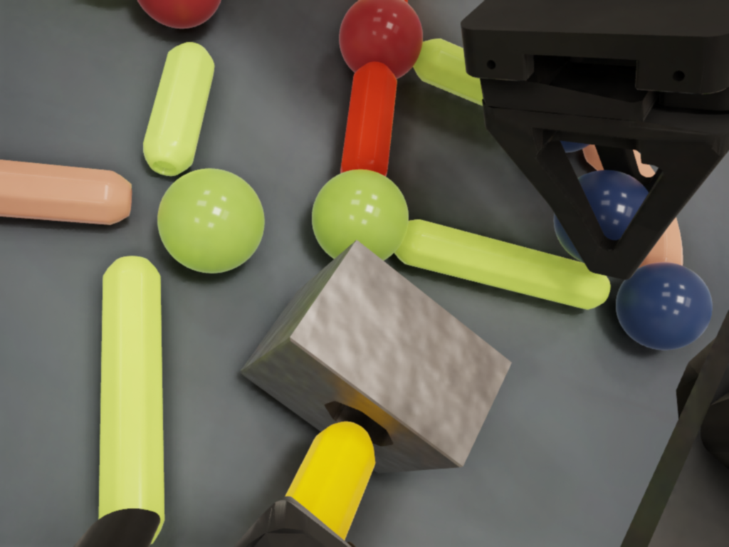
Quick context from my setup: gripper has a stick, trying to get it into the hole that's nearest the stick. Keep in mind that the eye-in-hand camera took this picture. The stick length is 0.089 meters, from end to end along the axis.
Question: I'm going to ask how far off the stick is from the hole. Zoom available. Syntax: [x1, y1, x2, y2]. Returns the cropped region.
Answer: [260, 380, 410, 530]
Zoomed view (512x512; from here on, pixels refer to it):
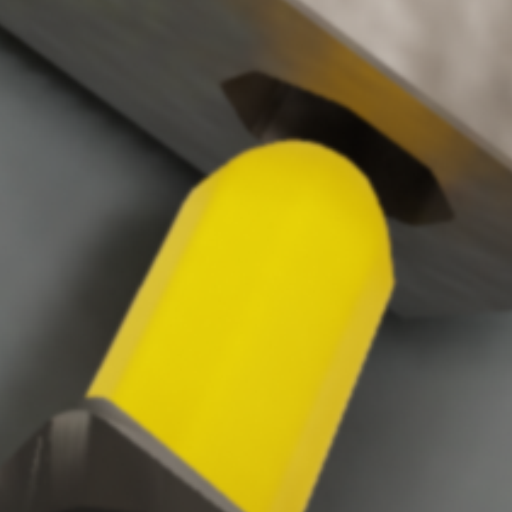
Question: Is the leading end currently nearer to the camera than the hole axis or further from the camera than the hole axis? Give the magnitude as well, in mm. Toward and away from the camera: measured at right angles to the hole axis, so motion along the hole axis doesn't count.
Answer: Further, 1.9 mm
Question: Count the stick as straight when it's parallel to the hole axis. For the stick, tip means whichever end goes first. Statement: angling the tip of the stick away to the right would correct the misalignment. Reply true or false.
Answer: true
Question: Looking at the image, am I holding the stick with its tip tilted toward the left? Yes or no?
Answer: Yes
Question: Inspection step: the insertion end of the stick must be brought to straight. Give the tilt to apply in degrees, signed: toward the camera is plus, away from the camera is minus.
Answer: 21°
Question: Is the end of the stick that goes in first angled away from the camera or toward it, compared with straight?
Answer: away
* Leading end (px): [315, 184]
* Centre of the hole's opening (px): [336, 150]
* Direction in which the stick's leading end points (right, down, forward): [0.33, -0.57, 0.76]
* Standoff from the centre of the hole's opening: 2.9 mm
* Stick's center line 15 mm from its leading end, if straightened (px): [227, 337]
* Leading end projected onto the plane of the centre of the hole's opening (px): [332, 156]
